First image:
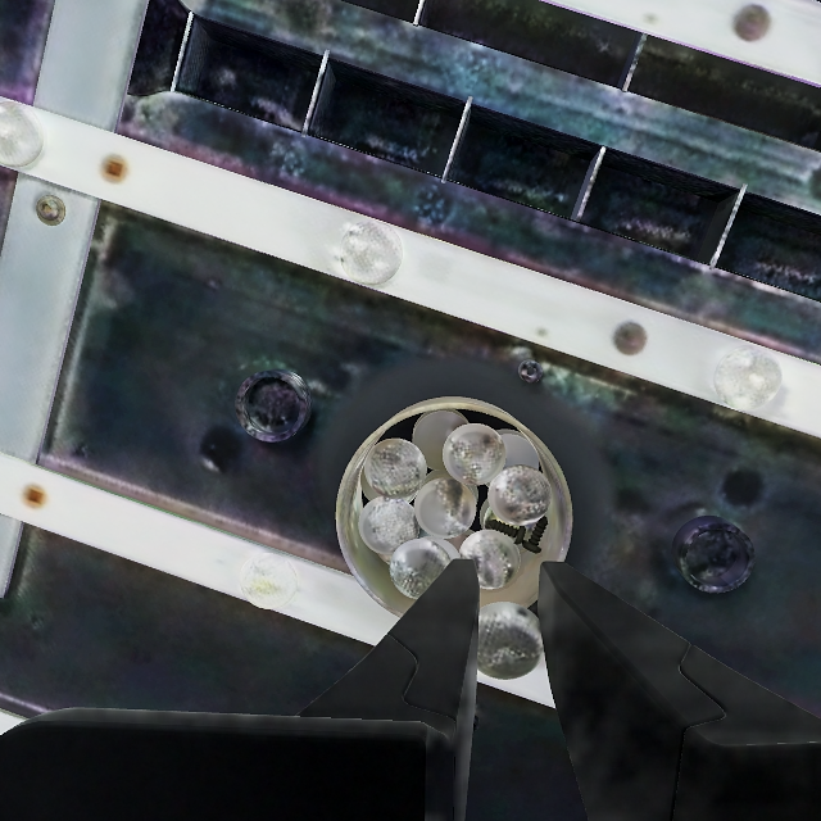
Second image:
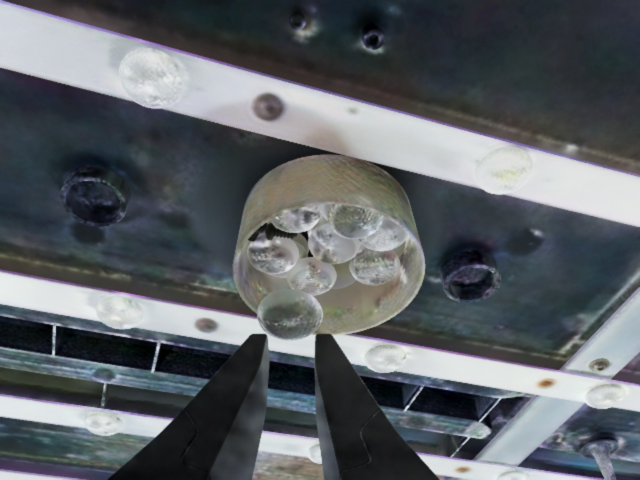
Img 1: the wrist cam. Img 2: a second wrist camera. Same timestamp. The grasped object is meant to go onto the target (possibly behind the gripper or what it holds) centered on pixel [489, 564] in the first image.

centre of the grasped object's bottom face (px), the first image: (503, 637)
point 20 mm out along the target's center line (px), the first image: (495, 601)
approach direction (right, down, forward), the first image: [0.07, -0.14, 0.99]
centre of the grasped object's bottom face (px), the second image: (290, 312)
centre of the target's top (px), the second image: (294, 218)
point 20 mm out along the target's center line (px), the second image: (293, 269)
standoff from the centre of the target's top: 34.6 mm
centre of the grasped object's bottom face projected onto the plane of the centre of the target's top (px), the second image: (292, 218)
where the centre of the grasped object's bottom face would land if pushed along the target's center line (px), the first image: (491, 565)
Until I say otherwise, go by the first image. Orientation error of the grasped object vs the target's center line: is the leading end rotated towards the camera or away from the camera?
towards
